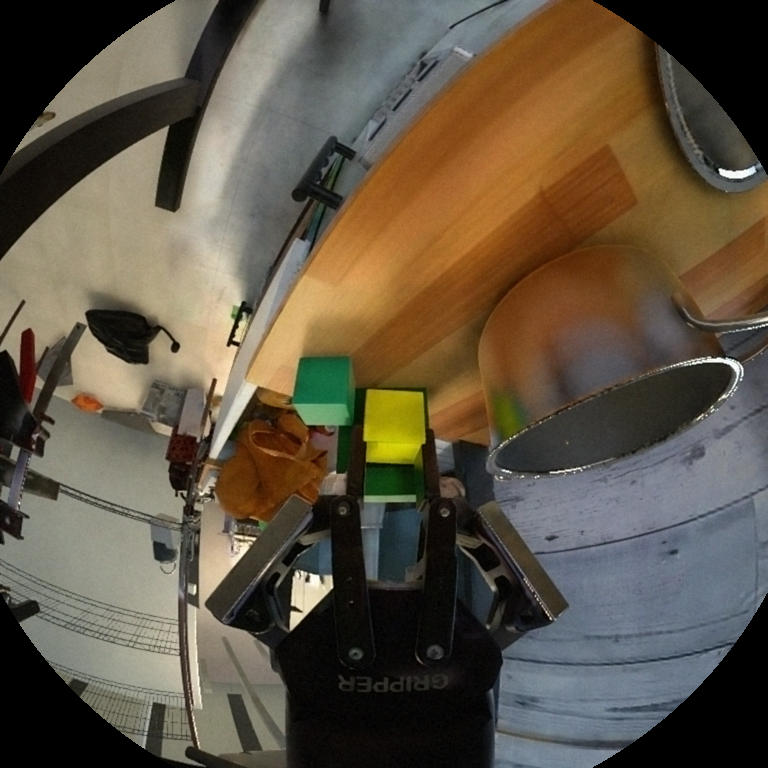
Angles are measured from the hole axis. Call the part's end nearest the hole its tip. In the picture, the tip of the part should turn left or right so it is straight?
right

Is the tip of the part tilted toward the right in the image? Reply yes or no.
no

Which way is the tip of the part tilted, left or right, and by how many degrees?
Left, 5 degrees

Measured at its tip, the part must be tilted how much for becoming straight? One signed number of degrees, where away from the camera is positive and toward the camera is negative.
+4°

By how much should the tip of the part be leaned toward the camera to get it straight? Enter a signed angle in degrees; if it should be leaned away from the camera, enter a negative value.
-4°

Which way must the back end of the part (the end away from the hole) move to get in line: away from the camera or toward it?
Toward it
